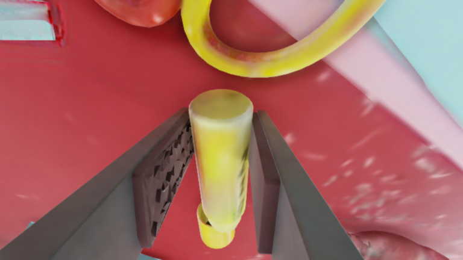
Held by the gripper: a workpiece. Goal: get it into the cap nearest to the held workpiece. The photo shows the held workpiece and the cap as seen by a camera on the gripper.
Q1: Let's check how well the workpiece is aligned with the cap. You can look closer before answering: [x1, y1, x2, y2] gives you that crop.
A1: [90, 60, 290, 260]
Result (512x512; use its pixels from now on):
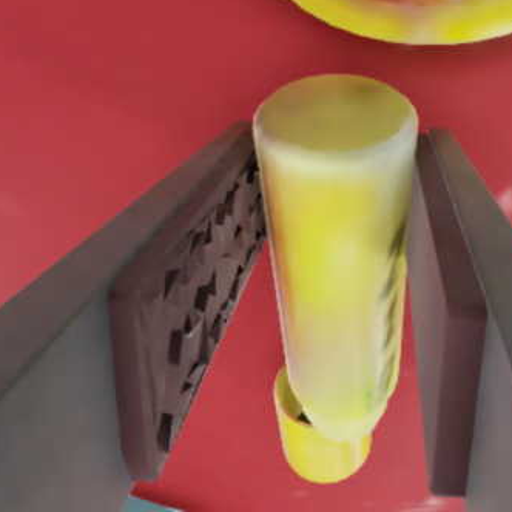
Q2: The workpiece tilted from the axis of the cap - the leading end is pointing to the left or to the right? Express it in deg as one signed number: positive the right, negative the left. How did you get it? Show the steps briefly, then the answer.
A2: Leading end at (344, 406)
50 mm back along its center line: (340, 262)
If it were straight, that would be at (337, 251)
The difference has a component of 2.0 px to the right
At about 5.46 px/mm, that's 2.0 / 5.46 = 0.4 mm
Its back end leans asin(0.4 / 50) = 0° that way
Answer: 0
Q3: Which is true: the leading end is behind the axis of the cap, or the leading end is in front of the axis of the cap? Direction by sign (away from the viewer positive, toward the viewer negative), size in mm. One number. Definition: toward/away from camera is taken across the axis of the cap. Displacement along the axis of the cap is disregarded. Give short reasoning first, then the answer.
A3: Leading end at (344, 406), cap at (322, 385)
Gap along the axis ≈ 1.3 mm
Pushed straight in, it lands at (345, 410)
Its miss has a component of 27.1 px toward the viewer
Scale that way ≈ 3.68 px/mm
Offset = 27.1 / 3.68 = 7.4 mm
Answer: -7.4
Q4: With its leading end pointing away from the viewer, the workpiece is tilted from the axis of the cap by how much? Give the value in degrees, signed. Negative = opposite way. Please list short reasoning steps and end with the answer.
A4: Leading end at (344, 406)
50 mm back along its center line: (340, 262)
If it were straight, that would be at (337, 251)
The difference has a component of 10.6 px toward the viewer
At about 3.79 px/mm, that's 10.6 / 3.79 = 2.8 mm
Its back end leans asin(2.8 / 50) = 3° that way, so its leading end points away from the viewer
Answer: 3
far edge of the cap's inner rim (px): (320, 349)
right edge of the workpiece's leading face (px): (380, 403)
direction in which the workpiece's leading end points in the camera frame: [0.00, 0.78, 0.62]
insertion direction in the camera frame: [0.01, 0.81, 0.58]
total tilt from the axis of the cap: 3°
